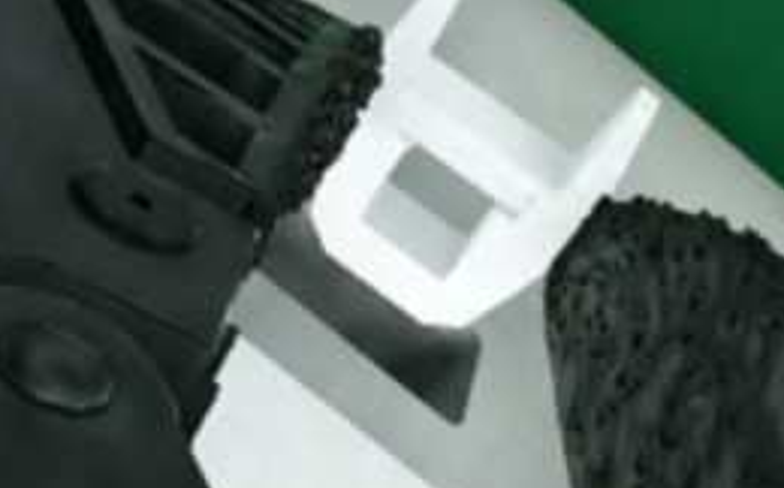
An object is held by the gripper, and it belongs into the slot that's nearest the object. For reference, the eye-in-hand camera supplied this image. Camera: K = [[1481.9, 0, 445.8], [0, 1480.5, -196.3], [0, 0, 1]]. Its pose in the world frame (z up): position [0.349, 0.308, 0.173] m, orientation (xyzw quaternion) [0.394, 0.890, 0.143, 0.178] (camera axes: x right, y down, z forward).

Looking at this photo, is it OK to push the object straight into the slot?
Not yet. Tilt the object's rear end 11° toward the bottom of the picture and 3° away from the viewer, pivoting on its leading end. Turn it 9° anticlockwise, as seen from its rear end. Then slide it straight in.

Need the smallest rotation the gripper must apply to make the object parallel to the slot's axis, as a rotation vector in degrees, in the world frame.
[0, 1, -11]

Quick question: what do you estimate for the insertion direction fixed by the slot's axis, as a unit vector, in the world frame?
[1.00, 0.00, 0.00]

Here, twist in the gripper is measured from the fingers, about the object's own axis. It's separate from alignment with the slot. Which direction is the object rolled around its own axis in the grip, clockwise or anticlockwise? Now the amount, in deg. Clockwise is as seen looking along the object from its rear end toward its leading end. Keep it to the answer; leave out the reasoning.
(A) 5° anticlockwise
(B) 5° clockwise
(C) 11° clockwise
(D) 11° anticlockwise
C

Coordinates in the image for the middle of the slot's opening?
(361, 293)

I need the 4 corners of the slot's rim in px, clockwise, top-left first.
(268, 162), (484, 337), (460, 432), (225, 245)

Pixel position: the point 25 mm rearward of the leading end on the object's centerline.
(519, 81)

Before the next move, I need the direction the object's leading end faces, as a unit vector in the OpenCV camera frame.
[-0.47, 0.77, 0.43]

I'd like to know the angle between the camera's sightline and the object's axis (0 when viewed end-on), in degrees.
49°

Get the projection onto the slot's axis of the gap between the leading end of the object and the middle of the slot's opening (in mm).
4 mm

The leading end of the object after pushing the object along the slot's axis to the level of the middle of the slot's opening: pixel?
(357, 292)

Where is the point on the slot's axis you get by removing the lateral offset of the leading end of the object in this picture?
(389, 270)

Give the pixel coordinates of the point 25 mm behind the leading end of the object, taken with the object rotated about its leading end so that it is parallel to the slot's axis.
(565, 116)
